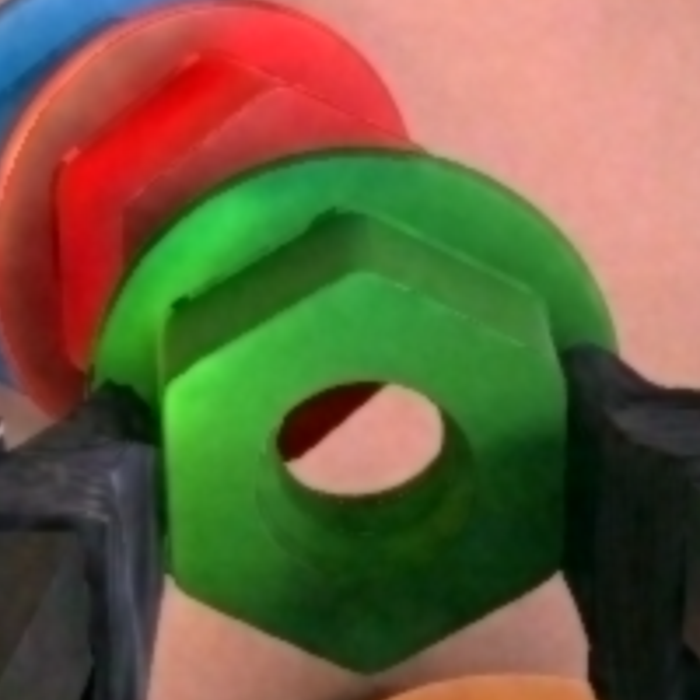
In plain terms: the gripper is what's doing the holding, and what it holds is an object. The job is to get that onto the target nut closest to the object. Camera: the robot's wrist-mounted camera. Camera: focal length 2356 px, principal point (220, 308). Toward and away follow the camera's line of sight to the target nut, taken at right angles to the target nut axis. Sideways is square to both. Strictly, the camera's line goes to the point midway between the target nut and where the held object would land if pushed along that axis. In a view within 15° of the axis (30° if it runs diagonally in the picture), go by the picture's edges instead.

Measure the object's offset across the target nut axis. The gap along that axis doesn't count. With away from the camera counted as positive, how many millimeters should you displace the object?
-3 mm
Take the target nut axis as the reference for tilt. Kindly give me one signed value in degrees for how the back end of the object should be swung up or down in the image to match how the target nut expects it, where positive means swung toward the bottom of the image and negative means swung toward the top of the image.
-17.9°
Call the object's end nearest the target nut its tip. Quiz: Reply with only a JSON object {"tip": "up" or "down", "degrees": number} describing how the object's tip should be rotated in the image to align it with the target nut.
{"tip": "down", "degrees": 17.9}
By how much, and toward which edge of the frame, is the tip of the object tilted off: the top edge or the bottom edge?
17.9° toward the top edge
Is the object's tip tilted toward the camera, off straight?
No.
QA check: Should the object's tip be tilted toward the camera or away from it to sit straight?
The tip should be tilted 19.8° toward the camera.
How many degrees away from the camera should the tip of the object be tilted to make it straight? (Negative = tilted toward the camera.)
-19.8°
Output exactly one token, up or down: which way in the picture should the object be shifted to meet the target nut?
up
